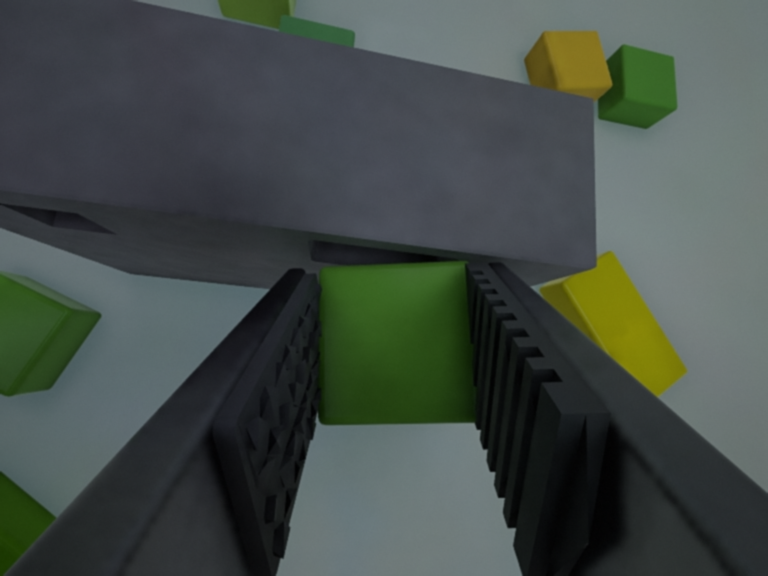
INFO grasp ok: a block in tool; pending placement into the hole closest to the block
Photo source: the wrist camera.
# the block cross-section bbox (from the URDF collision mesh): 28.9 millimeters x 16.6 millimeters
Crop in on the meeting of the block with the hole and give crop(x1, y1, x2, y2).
crop(290, 160, 600, 470)
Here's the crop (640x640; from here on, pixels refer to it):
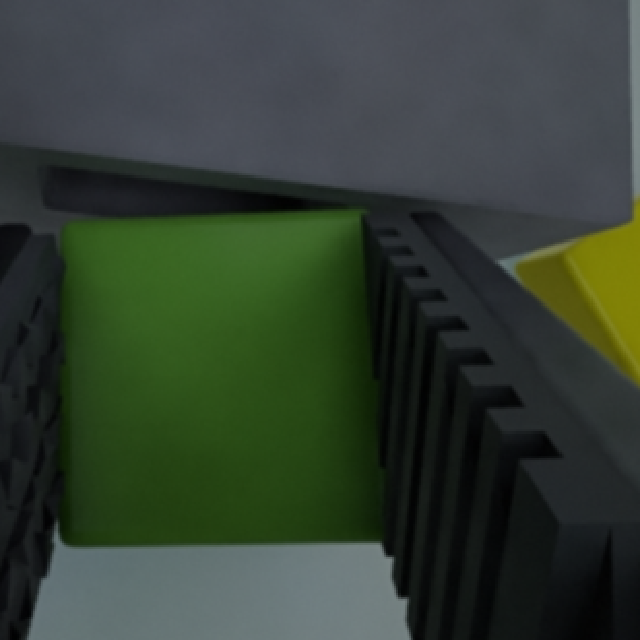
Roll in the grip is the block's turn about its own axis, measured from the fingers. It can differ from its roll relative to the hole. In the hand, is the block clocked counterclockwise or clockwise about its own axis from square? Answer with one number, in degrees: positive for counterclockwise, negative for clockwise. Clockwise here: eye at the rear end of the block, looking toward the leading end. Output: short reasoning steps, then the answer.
Across its leading end, its midline runs from (76, 236) to (361, 225)
Square in the fingers, that would run from (75, 235) to (360, 226)
So it's rolled about 2° counterclockwise
So: 2
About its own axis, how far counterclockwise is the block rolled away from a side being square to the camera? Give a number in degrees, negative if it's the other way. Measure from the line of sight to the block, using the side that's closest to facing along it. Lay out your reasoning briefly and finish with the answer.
Across its leading end, its midline runs from (76, 236) to (361, 225)
Square to the camera, that would run from (76, 236) to (360, 226)
So it's rolled about 1° counterclockwise
So: 1
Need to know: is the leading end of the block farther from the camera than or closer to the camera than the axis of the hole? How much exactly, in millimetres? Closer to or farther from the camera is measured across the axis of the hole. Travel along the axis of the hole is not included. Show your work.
Leading end at (217, 231), hole at (185, 207)
Gap along the axis ≈ 2.5 mm
Pushed straight in, it lands at (219, 207)
Its miss has a component of 2.2 px closer to the camera
Scale that way ≈ 2.45 px/mm
Offset = 2.2 / 2.45 = 0.9 mm
So: 0.9 mm closer
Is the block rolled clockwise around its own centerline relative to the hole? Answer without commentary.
No
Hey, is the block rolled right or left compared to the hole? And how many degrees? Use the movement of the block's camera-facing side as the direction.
13 deg left
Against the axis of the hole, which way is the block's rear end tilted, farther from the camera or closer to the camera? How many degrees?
1 deg closer
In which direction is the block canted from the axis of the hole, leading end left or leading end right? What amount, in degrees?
6 deg left
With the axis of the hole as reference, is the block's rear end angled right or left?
Right
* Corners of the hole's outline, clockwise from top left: (35, 163), (353, 204), (297, 239), (44, 208)
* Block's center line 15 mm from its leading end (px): (222, 381)
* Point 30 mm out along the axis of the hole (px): (157, 509)
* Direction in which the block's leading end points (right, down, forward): [-0.03, -0.98, 0.18]
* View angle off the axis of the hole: 76 deg
